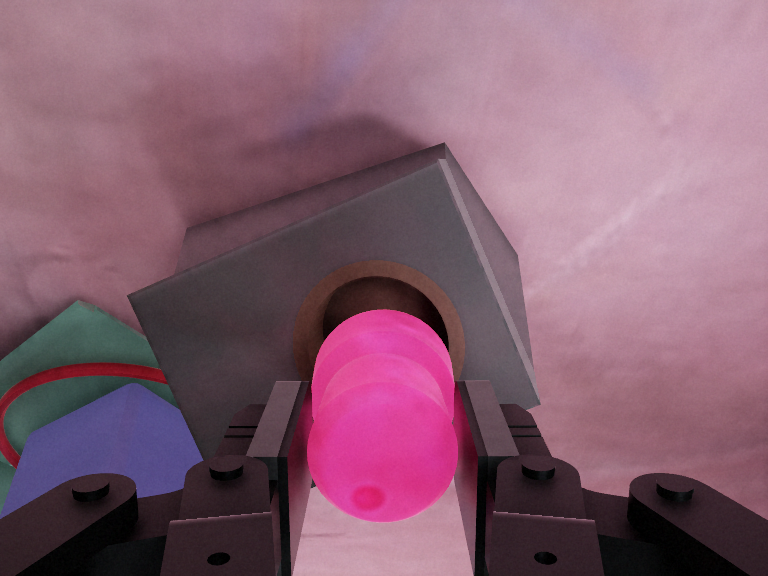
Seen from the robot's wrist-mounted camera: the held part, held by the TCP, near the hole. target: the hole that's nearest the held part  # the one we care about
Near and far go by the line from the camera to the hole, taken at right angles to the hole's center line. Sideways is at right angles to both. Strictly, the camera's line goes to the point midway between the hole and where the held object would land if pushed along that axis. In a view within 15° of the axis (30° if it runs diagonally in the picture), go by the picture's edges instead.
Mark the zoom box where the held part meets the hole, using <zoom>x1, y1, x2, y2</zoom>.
<zoom>180, 200, 500, 520</zoom>
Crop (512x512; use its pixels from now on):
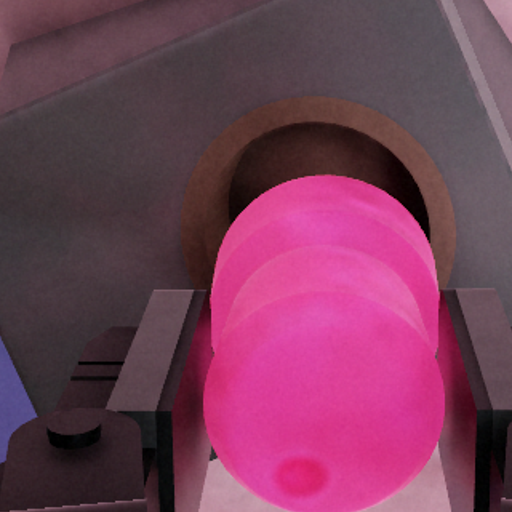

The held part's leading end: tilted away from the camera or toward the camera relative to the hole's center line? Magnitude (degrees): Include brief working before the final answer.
Leading end at (325, 276)
30 mm back along its center line: (324, 358)
If it were straight, that would be at (292, 339)
The difference has a component of 1.3 px away from the camera
At about 7.43 px/mm, that's 1.3 / 7.43 = 0.2 mm
Its rear end leans asin(0.2 / 30) = 0° that way
Answer: 0 deg

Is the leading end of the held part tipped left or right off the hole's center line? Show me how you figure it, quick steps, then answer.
Leading end at (325, 276)
30 mm back along its center line: (324, 358)
If it were straight, that would be at (292, 339)
The difference has a component of 36.8 px right
At about 7.86 px/mm, that's 36.8 / 7.86 = 4.7 mm
Its rear end leans asin(4.7 / 30) = 9° that way, so its leading end points left
Answer: Left

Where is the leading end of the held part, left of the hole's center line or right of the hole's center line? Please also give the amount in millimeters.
Right, 4.5 mm

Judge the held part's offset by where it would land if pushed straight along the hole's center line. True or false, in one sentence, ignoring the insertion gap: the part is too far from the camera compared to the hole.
True, it is too far from the camera.

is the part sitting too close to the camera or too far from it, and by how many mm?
too far from the camera, 2.7 mm
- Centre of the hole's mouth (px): (316, 234)
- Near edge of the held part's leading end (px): (377, 185)
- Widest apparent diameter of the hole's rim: 228 px
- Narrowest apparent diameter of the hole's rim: 218 px
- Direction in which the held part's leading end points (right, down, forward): [0.00, -0.24, 0.97]
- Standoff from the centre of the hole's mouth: 8.2 mm
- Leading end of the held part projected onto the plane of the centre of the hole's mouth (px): (332, 262)
